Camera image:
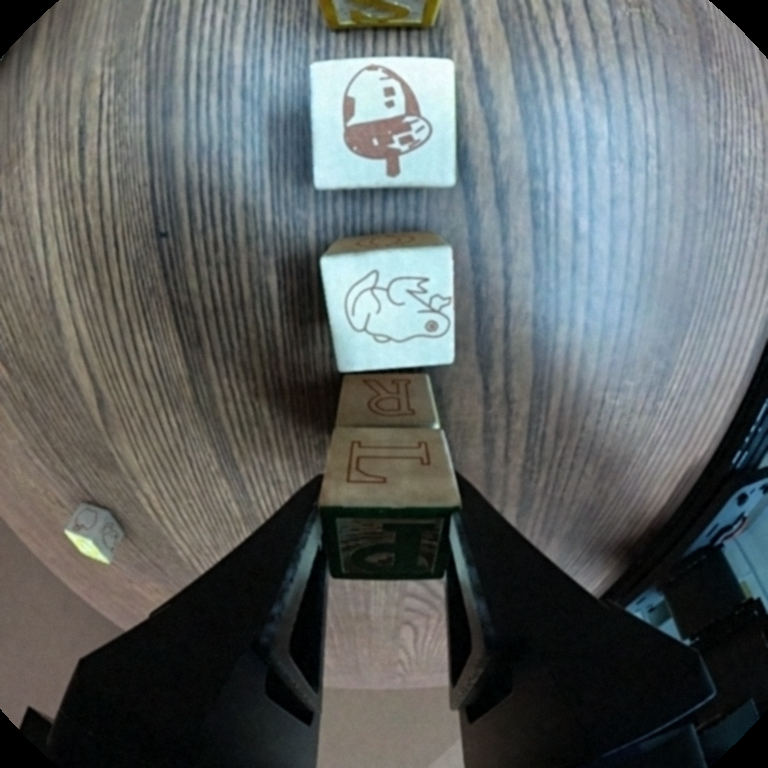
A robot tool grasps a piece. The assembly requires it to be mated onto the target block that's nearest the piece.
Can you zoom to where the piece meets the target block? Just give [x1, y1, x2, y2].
[270, 370, 490, 590]
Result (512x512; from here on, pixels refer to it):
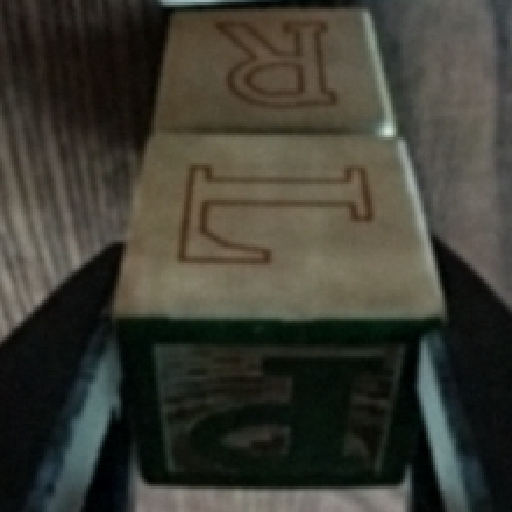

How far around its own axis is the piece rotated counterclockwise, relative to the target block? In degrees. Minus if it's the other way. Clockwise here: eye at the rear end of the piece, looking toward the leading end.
-1

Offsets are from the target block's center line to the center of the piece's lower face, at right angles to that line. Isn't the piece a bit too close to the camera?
Yes

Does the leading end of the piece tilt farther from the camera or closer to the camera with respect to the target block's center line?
Farther

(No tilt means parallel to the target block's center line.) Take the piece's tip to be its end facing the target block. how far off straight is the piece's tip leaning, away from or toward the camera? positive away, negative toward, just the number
+5°

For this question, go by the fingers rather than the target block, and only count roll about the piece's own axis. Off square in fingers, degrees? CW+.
+2°

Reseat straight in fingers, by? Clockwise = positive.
-2°

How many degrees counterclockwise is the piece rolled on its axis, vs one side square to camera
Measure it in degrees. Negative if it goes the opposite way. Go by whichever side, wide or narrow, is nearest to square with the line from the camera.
-2

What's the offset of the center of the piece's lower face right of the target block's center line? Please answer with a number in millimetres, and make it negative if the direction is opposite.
0.2

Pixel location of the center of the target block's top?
(272, 220)

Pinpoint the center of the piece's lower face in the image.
(274, 228)

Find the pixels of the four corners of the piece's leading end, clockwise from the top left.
(148, 127), (404, 130), (380, 308), (163, 306)

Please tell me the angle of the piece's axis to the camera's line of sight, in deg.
41

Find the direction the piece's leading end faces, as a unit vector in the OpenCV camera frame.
[0.00, -0.45, 0.89]

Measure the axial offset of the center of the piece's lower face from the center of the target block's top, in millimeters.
3.2

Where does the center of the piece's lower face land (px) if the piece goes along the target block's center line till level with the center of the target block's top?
(273, 210)

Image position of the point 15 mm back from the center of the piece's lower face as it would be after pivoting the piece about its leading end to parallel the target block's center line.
(275, 321)
